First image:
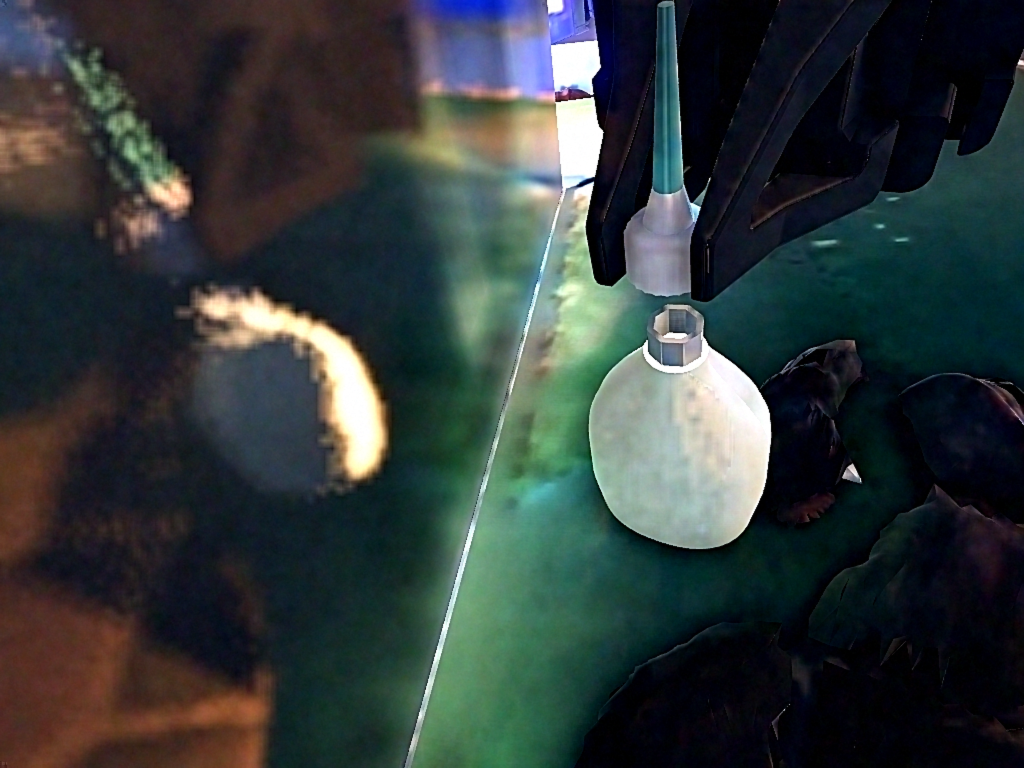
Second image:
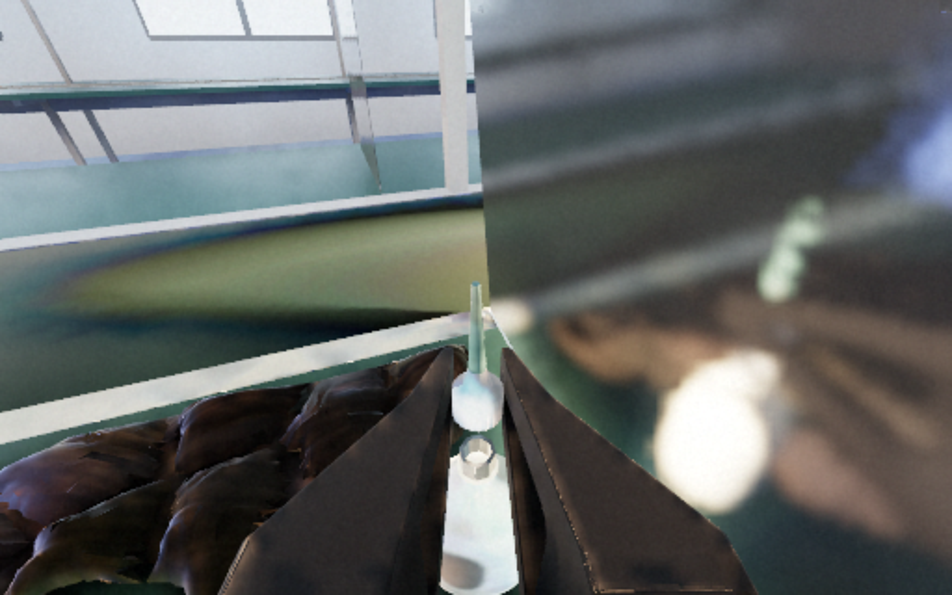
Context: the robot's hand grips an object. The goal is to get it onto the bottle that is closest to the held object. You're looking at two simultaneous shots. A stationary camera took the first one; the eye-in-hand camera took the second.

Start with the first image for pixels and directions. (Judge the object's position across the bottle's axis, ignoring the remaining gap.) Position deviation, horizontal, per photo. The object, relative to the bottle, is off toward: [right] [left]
Left

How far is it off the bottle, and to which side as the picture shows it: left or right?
1 mm to the left

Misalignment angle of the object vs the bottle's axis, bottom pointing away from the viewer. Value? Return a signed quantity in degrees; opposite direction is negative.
0

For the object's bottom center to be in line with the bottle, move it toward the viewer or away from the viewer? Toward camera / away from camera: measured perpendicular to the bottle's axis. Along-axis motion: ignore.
away

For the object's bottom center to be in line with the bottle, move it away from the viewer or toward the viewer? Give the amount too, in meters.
0.002 m away

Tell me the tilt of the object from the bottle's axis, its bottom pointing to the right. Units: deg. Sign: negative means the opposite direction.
0
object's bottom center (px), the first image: (668, 269)
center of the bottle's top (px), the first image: (675, 323)
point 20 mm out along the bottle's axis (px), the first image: (674, 250)
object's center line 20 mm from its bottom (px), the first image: (667, 177)
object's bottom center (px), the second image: (477, 409)
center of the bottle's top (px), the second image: (477, 450)
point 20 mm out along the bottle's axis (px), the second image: (477, 411)
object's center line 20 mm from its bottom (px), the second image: (476, 363)
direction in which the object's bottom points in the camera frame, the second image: [0.01, 0.83, 0.56]
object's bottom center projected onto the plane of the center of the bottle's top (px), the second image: (478, 443)
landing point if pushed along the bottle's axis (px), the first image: (670, 331)
